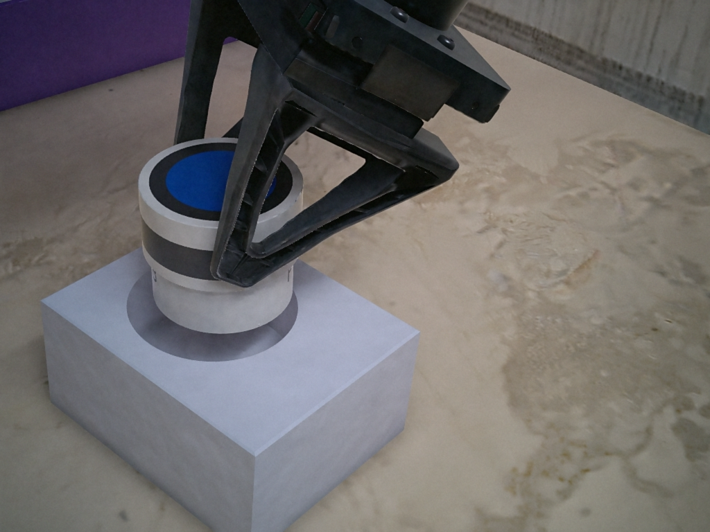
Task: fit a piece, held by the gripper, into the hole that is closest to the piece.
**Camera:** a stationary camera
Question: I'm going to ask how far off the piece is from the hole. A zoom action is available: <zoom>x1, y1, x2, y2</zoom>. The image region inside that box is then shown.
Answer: <zoom>20, 160, 350, 490</zoom>
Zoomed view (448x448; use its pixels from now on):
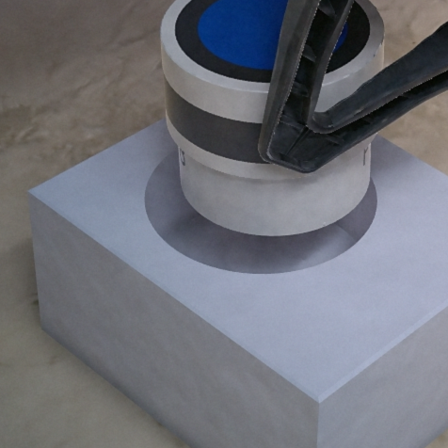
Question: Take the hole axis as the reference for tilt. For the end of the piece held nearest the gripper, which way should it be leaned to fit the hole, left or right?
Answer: right
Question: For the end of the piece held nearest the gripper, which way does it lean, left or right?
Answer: left
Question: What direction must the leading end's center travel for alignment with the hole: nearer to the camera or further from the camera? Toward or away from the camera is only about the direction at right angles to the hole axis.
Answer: Nearer
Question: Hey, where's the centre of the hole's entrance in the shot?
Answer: (262, 195)
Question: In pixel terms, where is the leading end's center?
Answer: (275, 175)
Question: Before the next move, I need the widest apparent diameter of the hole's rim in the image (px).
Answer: 232 px
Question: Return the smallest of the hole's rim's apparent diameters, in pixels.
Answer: 147 px
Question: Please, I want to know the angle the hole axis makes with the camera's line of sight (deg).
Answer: 50°
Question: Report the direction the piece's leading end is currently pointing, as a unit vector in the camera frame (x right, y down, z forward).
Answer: [-0.06, 0.79, 0.61]
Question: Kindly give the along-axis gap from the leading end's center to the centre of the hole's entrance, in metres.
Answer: 0.0025 m
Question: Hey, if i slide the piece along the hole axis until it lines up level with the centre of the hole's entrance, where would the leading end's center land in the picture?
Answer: (275, 182)
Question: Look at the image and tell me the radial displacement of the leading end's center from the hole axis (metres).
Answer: 0.0064 m
